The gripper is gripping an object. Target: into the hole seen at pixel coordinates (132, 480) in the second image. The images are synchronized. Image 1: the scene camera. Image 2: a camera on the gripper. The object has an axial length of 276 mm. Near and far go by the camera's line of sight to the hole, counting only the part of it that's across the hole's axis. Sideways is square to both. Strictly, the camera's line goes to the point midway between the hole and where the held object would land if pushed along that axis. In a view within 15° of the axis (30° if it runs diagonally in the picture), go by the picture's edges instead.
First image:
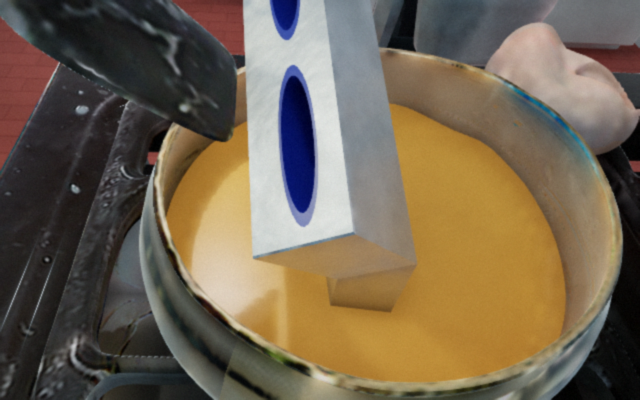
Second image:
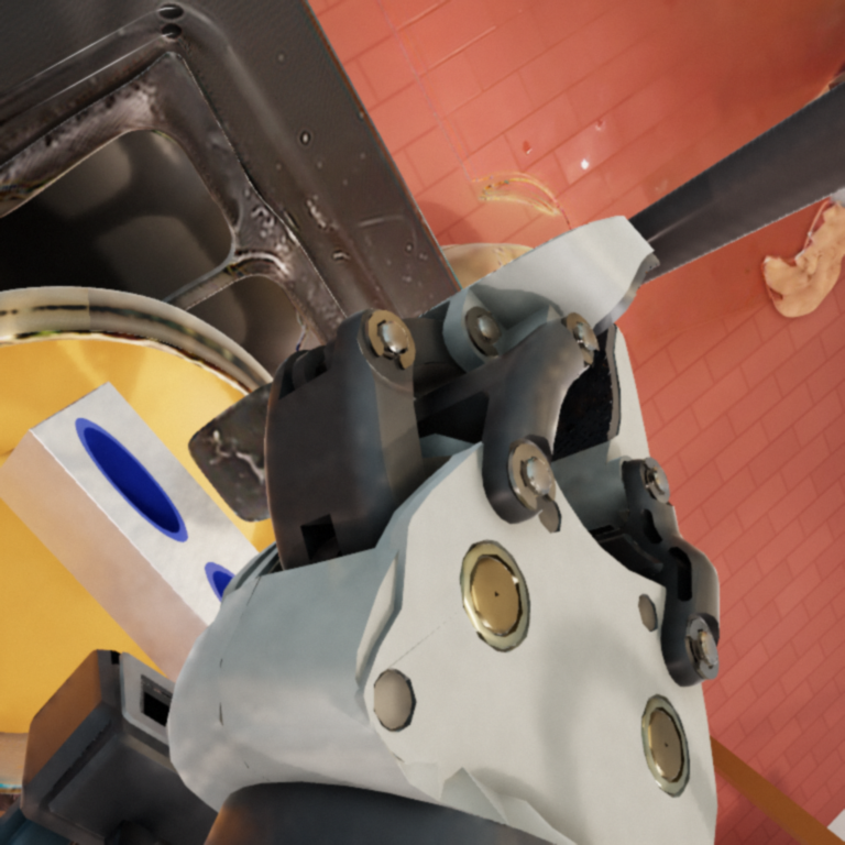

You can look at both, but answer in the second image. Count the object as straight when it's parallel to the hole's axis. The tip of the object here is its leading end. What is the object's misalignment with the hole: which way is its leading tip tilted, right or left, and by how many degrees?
Left, 9 degrees

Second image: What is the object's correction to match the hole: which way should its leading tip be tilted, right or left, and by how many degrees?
Right, 9 degrees

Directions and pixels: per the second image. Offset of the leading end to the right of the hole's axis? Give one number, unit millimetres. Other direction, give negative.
+25.3

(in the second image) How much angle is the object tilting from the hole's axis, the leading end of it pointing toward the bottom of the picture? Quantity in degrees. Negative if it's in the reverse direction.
+3

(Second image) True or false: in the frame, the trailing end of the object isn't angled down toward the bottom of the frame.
True

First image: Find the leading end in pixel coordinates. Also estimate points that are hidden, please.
[236, 100]

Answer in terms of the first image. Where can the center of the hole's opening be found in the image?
[297, 139]

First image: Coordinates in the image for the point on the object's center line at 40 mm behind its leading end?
[112, 19]

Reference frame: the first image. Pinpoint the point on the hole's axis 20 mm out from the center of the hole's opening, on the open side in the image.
[254, 108]

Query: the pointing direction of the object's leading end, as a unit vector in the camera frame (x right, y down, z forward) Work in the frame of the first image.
[0.60, 0.32, 0.73]

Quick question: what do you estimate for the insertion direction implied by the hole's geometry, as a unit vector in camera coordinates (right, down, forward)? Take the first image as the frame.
[0.49, 0.27, 0.83]

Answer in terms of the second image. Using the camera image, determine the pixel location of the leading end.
[213, 486]

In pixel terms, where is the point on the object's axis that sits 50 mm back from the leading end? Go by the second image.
[308, 433]

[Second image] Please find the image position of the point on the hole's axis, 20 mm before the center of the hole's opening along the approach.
[156, 459]

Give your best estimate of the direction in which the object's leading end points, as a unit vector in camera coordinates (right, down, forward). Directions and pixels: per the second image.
[-0.74, 0.37, 0.56]

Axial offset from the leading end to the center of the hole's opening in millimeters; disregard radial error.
4.7 mm

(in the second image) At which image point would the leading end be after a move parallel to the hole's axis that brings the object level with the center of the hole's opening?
[207, 490]

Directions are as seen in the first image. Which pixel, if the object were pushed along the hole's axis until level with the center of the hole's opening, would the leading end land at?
[245, 107]
